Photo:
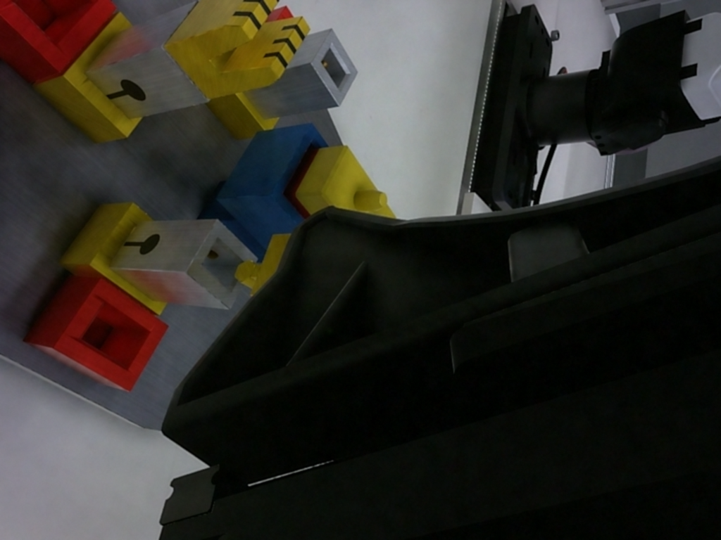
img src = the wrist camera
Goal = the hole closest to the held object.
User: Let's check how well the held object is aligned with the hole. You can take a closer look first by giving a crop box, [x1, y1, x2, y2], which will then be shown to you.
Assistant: [150, 200, 290, 340]
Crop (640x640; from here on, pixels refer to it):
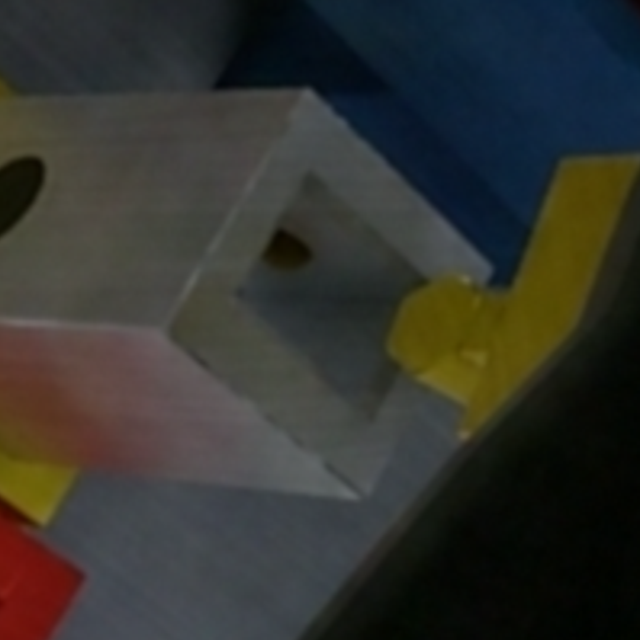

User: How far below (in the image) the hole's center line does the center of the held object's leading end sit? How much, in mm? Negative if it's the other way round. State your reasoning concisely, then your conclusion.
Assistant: Leading end at (455, 355), hole at (340, 297)
Gap along the axis ≈ 3.3 mm
Pushed straight in, it lands at (425, 353)
Its miss has a component of 51.5 px down in the image
Scale that way ≈ 13.75 px/mm
Offset = 51.5 / 13.75 = 3.7 mm
So: 3.7

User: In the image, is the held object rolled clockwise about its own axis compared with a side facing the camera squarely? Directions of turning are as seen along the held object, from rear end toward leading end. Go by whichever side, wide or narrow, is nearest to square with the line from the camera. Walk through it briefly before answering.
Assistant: Across its leading end, its midline runs from (442, 389) to (468, 321)
Square to the camera, that would run from (454, 392) to (457, 318)
So it's rolled about 22° clockwise
So: Yes

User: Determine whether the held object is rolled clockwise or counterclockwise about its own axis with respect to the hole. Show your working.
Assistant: Across its leading end, its midline runs from (442, 389) to (468, 321)
Matched to the hole, that would run from (438, 385) to (473, 325)
So it's rolled about 11° counterclockwise
So: Counterclockwise

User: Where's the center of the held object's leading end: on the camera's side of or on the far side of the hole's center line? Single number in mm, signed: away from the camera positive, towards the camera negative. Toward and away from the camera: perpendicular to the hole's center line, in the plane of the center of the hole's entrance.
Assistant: 8.3

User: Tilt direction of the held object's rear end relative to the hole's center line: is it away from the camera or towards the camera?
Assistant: Towards

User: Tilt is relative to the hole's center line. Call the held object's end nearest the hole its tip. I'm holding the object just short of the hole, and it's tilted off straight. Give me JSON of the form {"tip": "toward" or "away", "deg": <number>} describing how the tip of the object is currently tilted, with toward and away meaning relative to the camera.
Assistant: {"tip": "away", "deg": 7}

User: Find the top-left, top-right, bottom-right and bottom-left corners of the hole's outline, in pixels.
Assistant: (309, 177), (435, 296), (369, 414), (236, 298)

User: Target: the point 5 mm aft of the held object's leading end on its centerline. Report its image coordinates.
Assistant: (497, 356)

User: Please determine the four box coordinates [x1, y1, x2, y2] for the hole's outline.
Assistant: [236, 177, 435, 414]

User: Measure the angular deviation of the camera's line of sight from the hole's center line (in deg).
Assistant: 40

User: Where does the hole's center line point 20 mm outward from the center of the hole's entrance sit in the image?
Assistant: (538, 305)

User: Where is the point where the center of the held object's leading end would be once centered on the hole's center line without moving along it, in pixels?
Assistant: (370, 298)
